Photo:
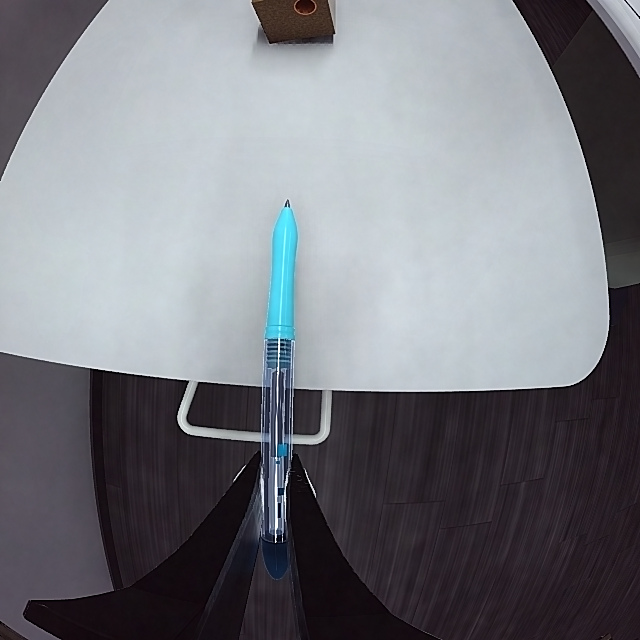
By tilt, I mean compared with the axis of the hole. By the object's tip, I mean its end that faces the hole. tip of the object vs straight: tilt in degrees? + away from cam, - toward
+8°
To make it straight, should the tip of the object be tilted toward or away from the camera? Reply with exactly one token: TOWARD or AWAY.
TOWARD
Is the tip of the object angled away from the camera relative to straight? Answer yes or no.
yes
